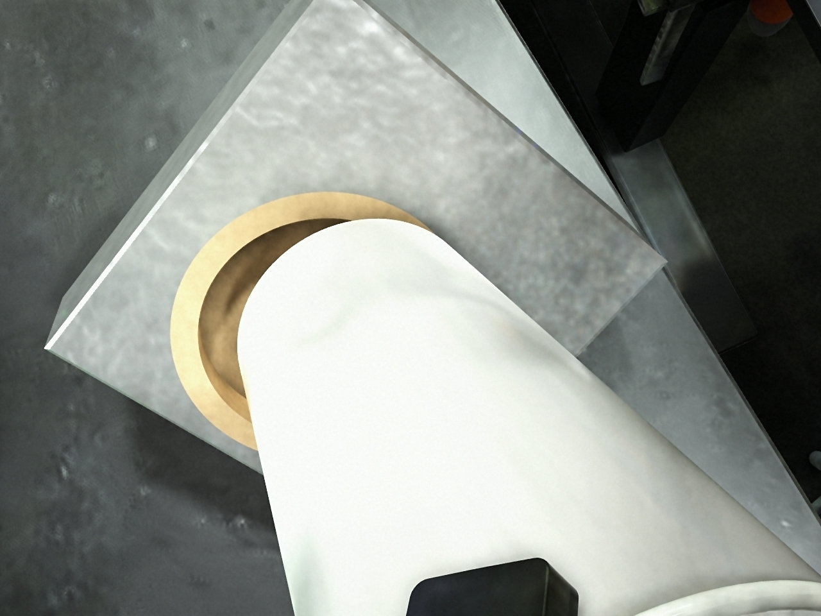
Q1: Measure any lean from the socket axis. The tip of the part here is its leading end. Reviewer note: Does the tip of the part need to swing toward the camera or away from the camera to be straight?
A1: The tip needs to swing 6° away from the camera.
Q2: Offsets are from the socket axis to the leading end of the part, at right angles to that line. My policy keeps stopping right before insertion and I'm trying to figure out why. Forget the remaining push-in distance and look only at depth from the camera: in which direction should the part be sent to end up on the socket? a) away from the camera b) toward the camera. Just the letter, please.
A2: a
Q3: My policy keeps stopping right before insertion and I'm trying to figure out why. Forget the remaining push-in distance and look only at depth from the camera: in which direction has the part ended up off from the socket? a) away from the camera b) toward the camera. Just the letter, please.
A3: b
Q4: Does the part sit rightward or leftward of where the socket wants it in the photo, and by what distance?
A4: Rightward, 9 mm
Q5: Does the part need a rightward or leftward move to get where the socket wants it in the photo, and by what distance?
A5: Leftward, 9 mm
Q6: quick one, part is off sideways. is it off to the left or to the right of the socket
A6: to the right
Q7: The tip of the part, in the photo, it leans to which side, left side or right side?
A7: left
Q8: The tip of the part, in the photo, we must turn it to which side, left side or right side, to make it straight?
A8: right
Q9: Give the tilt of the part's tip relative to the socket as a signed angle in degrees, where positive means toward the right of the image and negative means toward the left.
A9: -10°
